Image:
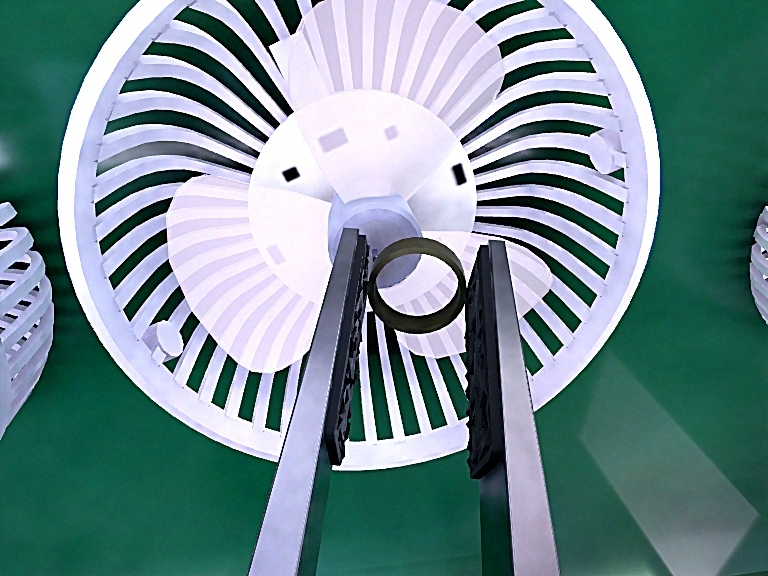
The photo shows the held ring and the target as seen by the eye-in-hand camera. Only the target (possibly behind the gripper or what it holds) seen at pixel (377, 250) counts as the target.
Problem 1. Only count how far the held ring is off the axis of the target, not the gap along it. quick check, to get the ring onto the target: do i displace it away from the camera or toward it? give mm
toward the camera, 9.1 mm
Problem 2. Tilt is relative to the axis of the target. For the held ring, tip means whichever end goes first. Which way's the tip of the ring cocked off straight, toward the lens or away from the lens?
Away
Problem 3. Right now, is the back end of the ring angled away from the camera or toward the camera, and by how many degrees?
Toward the camera, 4 degrees
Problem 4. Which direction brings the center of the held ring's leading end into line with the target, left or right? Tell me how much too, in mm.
left, 8.7 mm
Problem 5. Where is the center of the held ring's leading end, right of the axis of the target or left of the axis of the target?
right
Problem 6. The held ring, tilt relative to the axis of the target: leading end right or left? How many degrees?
right, 11°
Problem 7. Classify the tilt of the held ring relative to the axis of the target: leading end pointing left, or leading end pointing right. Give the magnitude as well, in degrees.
right, 11°
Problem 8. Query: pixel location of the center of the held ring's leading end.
[416, 281]
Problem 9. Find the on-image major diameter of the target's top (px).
93 px
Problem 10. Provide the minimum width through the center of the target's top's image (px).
84 px
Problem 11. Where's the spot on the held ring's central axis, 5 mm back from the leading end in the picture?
[416, 289]
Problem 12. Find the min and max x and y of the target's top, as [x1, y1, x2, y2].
[331, 205, 422, 291]
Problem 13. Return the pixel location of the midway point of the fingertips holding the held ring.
[419, 265]
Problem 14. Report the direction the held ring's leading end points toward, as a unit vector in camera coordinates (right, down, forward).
[0.08, -0.48, 0.87]
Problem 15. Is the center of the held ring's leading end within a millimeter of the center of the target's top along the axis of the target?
no
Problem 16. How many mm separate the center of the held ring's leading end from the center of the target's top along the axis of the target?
10.2 mm
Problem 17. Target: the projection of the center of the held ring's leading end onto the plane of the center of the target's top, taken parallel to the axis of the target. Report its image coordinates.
[410, 266]
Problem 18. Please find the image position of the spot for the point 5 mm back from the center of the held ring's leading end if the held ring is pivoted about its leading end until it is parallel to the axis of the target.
[420, 289]
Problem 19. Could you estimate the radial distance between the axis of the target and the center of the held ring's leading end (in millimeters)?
12.5 mm
